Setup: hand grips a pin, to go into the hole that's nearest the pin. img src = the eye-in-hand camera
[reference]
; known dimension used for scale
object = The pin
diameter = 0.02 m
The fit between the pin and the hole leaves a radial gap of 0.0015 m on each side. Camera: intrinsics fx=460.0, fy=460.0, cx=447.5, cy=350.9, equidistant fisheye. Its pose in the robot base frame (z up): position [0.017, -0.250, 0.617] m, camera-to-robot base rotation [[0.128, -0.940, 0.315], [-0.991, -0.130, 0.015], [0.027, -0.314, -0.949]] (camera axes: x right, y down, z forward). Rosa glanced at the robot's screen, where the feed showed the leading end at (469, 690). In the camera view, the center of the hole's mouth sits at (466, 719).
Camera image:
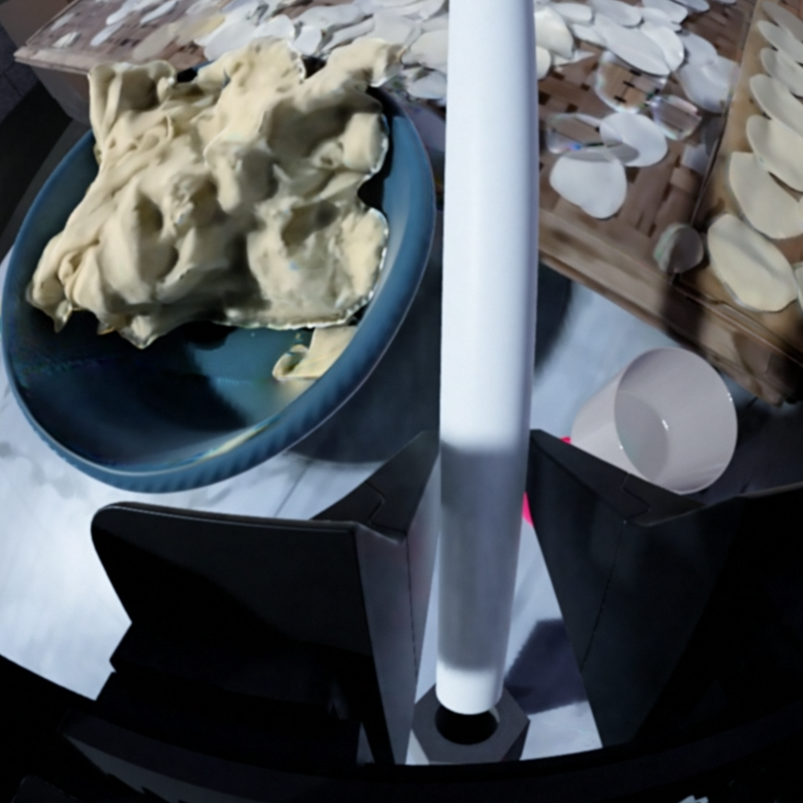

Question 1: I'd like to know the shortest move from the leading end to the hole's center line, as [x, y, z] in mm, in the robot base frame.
[3.2, 0.2, -5.1]
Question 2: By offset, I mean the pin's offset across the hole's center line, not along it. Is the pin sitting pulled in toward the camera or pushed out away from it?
Pulled in toward the camera, 6.0 mm.
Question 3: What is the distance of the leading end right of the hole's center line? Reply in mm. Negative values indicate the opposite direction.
+0.3
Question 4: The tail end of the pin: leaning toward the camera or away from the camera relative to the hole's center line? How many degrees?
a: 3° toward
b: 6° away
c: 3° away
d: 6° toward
b
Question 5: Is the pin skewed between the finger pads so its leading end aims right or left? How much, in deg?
left, 1°
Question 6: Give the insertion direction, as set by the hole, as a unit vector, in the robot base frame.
[-0.84, -0.13, -0.53]
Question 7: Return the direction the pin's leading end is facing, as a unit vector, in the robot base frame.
[-0.89, -0.11, -0.45]
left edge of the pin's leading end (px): (436, 688)
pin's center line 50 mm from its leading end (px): (477, 568)
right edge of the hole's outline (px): (499, 719)
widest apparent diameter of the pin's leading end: 65 px
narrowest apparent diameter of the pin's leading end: 46 px
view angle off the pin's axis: 39°
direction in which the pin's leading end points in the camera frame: [-0.02, 0.99, 0.15]
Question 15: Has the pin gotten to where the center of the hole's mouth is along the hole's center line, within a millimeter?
no
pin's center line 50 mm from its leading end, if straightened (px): (473, 580)
